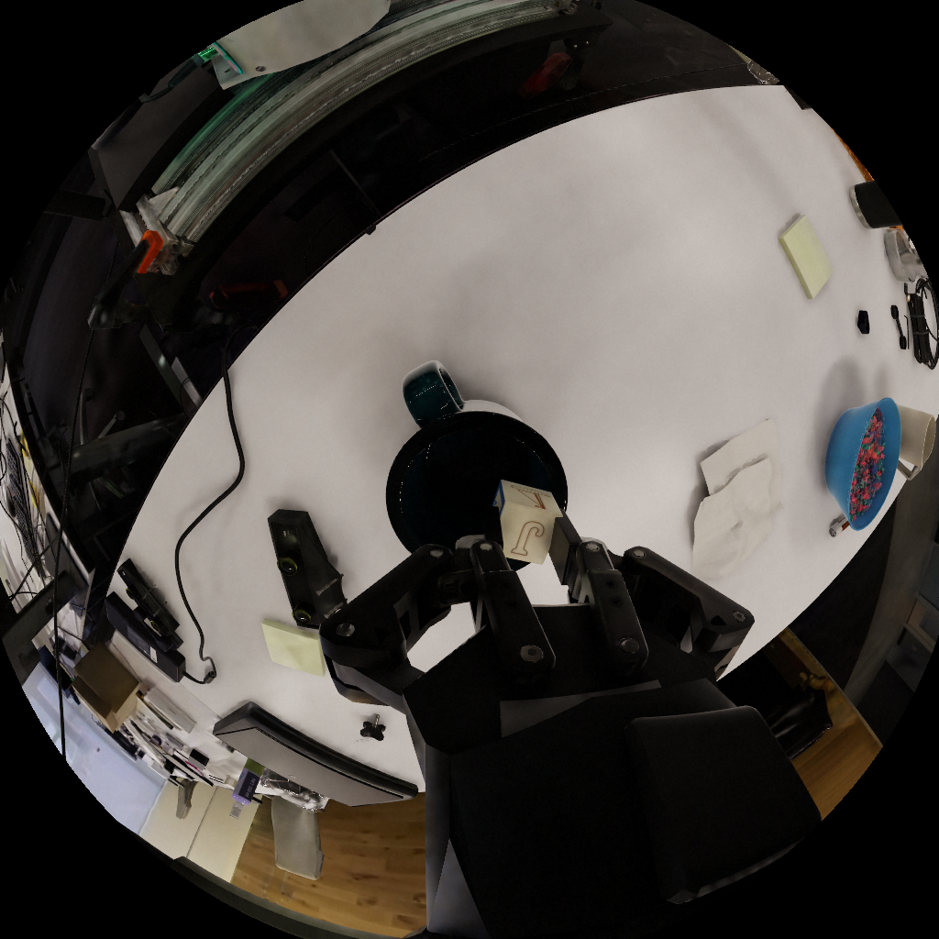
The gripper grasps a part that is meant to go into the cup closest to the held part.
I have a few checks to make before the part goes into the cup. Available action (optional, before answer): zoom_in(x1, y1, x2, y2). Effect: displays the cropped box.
zoom_in(330, 250, 740, 660)
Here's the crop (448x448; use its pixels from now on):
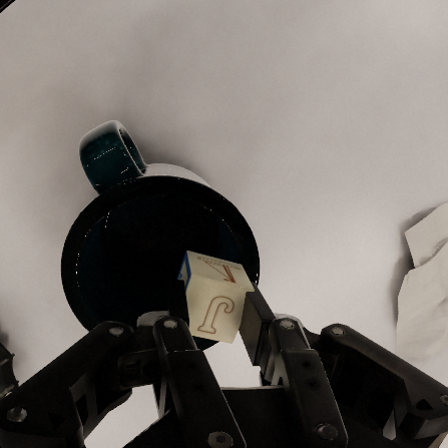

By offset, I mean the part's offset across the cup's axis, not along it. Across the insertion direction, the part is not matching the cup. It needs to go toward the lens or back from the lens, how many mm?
Toward the lens, 6 mm.

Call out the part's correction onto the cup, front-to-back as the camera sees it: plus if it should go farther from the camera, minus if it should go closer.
-6 mm

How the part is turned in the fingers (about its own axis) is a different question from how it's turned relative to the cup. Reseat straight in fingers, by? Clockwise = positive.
-13°

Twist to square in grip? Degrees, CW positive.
-13°

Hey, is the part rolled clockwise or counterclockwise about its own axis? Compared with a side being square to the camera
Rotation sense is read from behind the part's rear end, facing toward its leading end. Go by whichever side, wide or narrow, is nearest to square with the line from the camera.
clockwise

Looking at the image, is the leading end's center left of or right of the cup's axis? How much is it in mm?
22 mm right

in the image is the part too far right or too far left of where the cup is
too far right

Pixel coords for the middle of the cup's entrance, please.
(160, 278)

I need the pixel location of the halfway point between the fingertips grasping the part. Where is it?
(209, 299)

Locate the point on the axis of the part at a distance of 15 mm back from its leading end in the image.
(209, 296)

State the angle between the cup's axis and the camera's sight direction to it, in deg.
24

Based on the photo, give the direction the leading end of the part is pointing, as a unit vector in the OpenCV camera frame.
[0.02, -0.32, 0.95]

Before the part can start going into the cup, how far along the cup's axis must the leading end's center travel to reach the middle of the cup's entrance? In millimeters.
1 mm

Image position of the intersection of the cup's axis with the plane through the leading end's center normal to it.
(160, 278)
